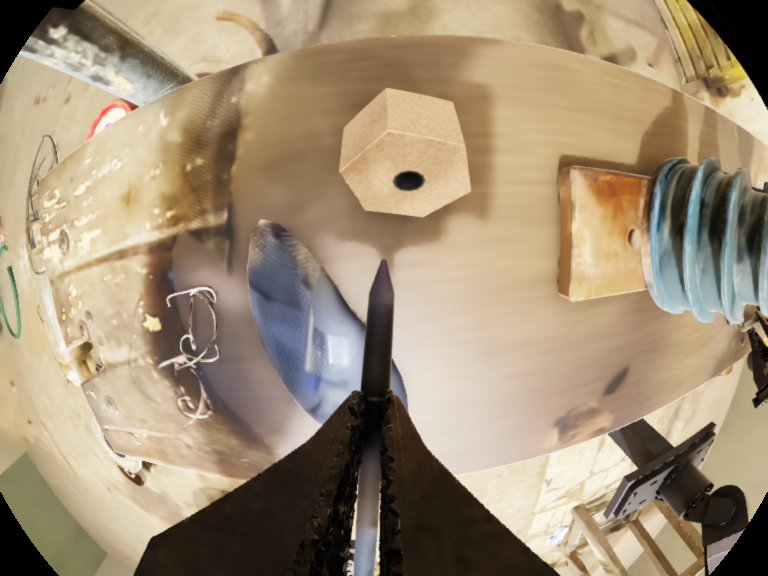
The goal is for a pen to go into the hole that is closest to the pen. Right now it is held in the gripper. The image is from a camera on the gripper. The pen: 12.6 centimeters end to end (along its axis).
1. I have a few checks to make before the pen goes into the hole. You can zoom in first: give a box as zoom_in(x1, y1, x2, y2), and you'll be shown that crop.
zoom_in(290, 140, 510, 360)
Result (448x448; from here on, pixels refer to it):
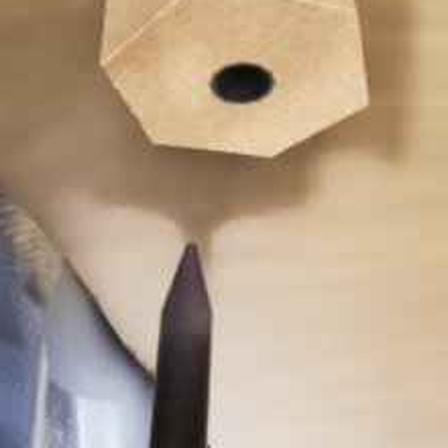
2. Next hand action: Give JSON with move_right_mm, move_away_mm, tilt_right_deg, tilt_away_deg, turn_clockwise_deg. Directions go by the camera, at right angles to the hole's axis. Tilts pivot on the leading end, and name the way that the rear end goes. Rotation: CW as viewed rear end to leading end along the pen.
{"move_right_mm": 10.7, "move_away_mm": -5.0, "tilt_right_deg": 4, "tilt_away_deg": -3, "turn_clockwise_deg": 0}
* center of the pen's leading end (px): (191, 244)
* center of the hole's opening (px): (242, 84)
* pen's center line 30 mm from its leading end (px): (180, 414)
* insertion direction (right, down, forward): [-0.01, -0.94, 0.35]
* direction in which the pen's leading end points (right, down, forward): [0.06, -0.95, 0.30]
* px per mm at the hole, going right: 5.1
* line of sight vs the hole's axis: 49°
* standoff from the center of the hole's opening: 32.5 mm
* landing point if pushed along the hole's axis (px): (189, 102)
